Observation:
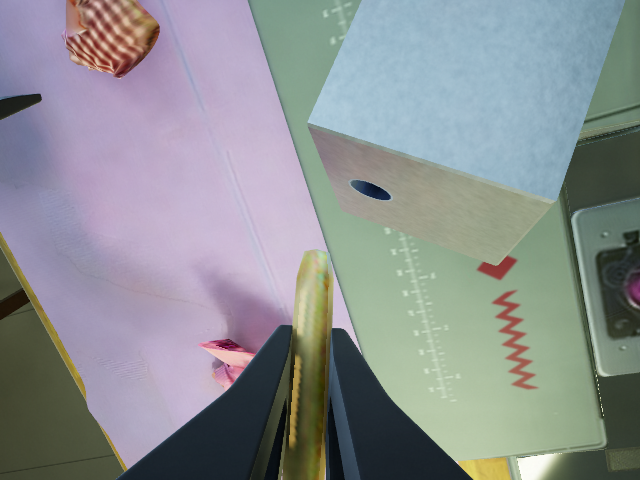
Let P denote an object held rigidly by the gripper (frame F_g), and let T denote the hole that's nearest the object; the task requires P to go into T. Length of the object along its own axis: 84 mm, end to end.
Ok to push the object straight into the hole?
No. Swing the object's rear end 19° left, pivoting on its leading end. Move the object 6.3 mm right. Then slide it straight in.

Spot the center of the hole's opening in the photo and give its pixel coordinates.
(370, 190)

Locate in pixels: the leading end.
(317, 248)

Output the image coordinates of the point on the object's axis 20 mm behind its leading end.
(311, 336)

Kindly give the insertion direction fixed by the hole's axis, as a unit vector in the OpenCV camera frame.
[0.38, -0.91, 0.16]

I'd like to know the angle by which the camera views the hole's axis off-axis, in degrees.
73

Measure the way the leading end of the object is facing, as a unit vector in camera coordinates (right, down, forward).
[0.06, -0.99, 0.16]

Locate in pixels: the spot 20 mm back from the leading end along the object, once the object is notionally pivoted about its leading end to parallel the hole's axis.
(282, 329)

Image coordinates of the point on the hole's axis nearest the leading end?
(342, 259)
